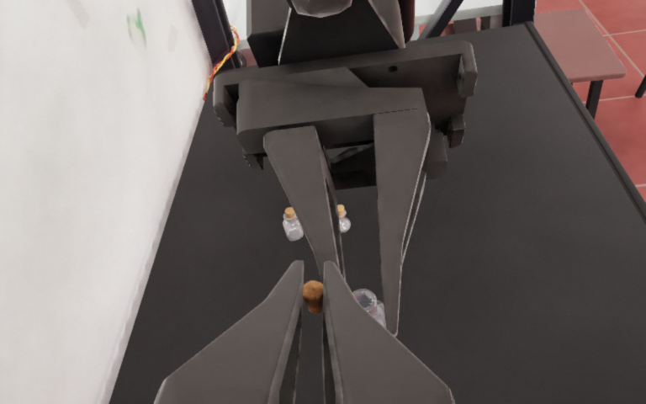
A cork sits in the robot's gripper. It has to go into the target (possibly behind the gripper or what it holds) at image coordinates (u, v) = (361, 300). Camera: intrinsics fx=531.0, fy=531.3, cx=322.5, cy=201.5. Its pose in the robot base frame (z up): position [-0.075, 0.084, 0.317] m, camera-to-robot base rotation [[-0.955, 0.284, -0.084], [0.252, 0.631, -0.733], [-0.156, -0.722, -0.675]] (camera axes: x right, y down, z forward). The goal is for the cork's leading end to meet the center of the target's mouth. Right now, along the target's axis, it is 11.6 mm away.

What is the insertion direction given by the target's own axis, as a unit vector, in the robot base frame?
[0.00, 0.00, -1.00]
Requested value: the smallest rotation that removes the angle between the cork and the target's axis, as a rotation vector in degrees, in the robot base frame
[0, 0, 0]
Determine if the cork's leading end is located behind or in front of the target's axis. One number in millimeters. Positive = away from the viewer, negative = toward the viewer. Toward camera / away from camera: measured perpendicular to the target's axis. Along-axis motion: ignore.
-7.7
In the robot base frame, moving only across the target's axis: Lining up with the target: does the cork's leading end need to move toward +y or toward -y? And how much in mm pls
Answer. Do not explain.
-y, 6.2 mm
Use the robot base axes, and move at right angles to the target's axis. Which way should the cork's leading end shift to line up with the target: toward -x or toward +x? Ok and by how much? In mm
-x, 16.0 mm
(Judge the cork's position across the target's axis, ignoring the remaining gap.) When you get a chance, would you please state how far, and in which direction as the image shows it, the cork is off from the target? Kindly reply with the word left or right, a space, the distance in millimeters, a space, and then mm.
left 15.4 mm
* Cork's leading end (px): (317, 308)
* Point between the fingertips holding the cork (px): (313, 277)
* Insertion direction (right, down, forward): [0.16, 0.72, 0.67]
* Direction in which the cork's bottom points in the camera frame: [0.15, 0.73, 0.67]
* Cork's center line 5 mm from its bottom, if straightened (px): (314, 298)
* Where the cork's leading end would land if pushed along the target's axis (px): (322, 328)
